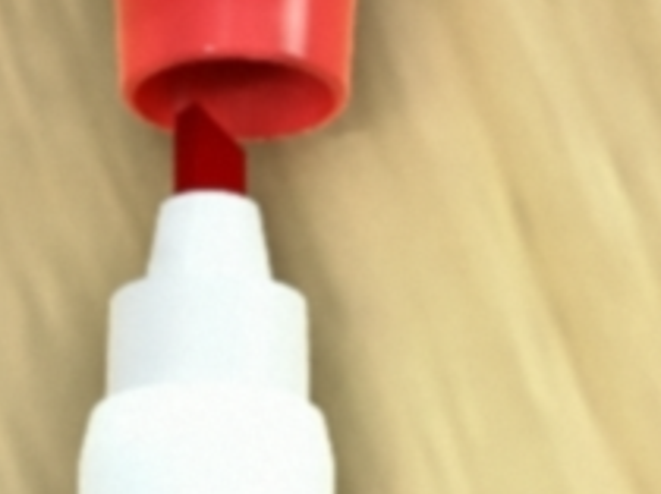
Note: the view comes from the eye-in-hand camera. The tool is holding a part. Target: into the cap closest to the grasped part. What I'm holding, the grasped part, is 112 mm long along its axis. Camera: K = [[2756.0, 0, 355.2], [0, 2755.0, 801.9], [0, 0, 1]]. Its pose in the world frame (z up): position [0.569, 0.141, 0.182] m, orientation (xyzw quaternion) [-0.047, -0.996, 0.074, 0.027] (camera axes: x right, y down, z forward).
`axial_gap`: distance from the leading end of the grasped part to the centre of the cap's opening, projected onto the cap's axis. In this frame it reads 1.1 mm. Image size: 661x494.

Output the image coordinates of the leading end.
[200, 112]
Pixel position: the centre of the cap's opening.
[233, 98]
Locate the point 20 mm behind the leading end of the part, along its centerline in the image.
[197, 406]
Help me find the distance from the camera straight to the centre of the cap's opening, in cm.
18.8 cm
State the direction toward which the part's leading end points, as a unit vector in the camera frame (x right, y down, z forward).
[0.00, -0.99, 0.15]
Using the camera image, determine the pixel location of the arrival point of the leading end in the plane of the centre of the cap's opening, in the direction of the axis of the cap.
[200, 96]
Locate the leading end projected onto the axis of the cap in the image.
[233, 114]
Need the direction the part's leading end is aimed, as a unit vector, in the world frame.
[-0.10, -0.99, 0.00]
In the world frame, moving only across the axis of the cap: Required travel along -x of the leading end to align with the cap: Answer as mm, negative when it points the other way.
2.2
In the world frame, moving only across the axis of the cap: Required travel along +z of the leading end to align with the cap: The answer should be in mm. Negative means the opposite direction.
-0.2
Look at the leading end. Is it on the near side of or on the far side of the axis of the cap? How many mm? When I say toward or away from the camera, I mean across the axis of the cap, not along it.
Near side, 0.2 mm
